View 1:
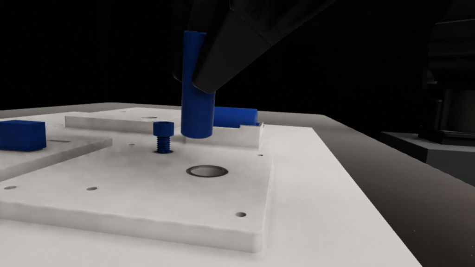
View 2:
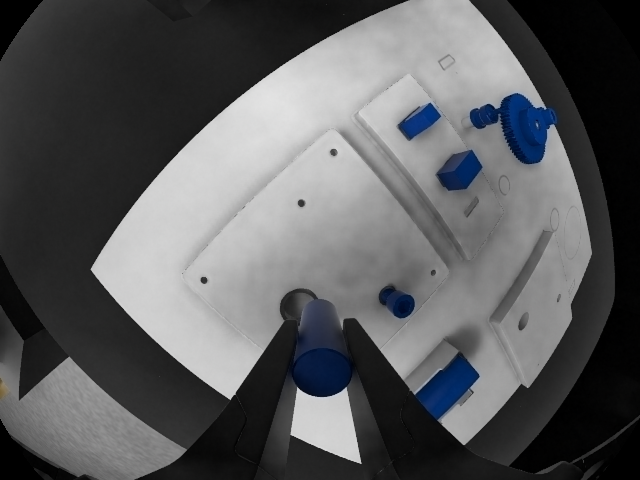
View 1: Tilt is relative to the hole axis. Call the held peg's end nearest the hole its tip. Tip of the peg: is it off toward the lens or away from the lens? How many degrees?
Away from the lens, 11°
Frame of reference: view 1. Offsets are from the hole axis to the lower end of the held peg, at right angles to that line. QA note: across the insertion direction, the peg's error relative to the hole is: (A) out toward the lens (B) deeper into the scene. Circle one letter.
B
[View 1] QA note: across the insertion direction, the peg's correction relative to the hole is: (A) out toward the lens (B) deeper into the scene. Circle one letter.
A
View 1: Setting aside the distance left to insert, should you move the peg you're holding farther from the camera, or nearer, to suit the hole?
Nearer
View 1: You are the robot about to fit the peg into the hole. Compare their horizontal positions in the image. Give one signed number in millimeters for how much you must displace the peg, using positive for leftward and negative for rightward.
-6 mm
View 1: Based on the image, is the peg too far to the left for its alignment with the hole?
Yes
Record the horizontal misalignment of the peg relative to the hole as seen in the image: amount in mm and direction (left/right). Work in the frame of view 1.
6 mm left
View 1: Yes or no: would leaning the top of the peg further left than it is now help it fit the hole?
yes
